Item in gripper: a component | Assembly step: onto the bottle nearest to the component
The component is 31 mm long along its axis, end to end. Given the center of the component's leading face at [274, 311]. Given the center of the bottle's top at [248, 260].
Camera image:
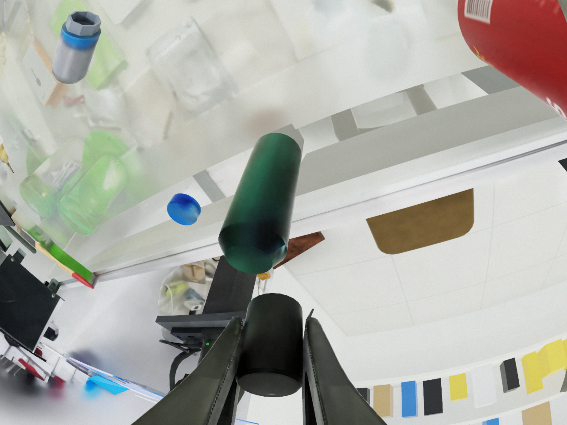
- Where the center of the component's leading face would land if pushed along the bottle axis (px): [280, 277]
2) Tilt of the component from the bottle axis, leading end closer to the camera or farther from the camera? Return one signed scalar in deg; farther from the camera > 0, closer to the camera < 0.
+15
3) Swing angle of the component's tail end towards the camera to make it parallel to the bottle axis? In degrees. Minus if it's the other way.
-15
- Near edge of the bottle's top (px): [250, 244]
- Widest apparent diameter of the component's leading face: 55 px
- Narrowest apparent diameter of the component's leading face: 35 px
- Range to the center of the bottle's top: 10.9 cm
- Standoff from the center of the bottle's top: 16 mm
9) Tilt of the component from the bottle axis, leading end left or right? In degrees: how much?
Left, 2°
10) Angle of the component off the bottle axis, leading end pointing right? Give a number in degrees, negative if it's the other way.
-2
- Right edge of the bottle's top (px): [274, 265]
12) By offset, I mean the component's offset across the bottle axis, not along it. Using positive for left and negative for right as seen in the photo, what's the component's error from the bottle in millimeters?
-14 mm
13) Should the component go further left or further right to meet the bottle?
left
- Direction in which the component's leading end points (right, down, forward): [0.04, -0.49, 0.87]
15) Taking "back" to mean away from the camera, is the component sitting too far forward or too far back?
too far back
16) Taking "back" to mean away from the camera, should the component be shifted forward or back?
forward
